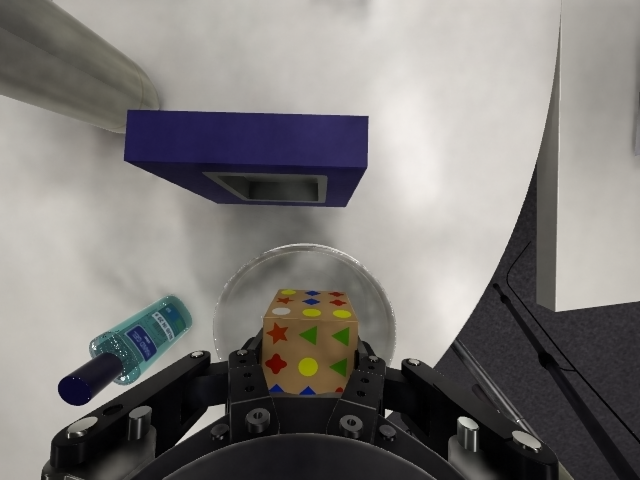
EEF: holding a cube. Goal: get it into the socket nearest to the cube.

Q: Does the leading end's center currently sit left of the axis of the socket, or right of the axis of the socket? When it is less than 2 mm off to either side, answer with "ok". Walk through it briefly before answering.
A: Leading end at (311, 301), socket at (276, 190)
Gap along the axis ≈ 74.0 mm
Pushed straight in, it lands at (315, 192)
Its miss has a component of 39.1 px right
Scale that way ≈ 1.47 px/mm
Offset = 39.1 / 1.47 = 26.6 mm
Final answer: right
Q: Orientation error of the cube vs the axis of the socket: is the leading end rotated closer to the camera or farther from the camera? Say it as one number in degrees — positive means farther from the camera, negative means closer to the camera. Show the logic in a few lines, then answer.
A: If it were straight, the cube would be seen about 102° from end-on
It's seen about 110° from end-on
Its back end leans 110 - 102 = 8° farther from the camera, so its leading end points closer to the camera
Final answer: -8
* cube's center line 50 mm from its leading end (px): (309, 371)
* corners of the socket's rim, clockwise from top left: (214, 175), (317, 178), (318, 201), (247, 199)
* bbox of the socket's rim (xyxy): [214, 175, 318, 201]
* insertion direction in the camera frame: [0.03, -1.00, 0.05]
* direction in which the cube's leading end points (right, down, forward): [0.04, -1.00, -0.08]
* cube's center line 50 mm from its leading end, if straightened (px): (309, 377)
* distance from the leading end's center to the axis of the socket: 26.7 mm
